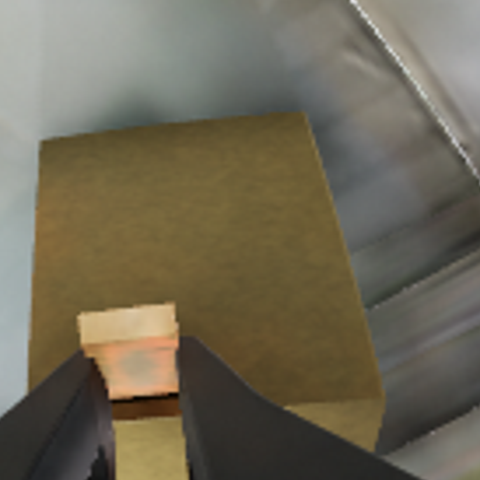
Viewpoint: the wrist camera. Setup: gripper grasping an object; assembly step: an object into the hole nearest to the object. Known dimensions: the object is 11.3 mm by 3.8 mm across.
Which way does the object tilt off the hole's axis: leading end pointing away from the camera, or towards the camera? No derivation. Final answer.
away
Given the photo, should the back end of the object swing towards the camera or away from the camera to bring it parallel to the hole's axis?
away
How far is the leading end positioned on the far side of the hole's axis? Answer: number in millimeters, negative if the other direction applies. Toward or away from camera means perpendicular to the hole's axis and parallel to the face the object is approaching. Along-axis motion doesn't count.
-2.3
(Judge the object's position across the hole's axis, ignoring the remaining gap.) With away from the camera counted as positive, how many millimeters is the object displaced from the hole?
-2.3 mm
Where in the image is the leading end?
x=145, y=382
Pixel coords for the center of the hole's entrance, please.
x=147, y=380
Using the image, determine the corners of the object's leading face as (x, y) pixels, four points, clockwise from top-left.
x=107, y=375, x=181, y=366, x=184, y=391, x=109, y=399
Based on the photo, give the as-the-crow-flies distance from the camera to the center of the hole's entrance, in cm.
12.7 cm
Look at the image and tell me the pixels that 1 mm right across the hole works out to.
6.4
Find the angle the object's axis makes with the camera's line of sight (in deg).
15 deg
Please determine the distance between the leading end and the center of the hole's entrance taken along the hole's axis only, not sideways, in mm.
2.7 mm
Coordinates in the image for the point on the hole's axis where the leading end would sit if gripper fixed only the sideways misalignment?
x=145, y=370
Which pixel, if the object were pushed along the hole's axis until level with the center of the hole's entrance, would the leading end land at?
x=147, y=392
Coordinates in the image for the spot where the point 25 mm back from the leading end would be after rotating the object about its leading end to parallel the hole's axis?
x=123, y=270
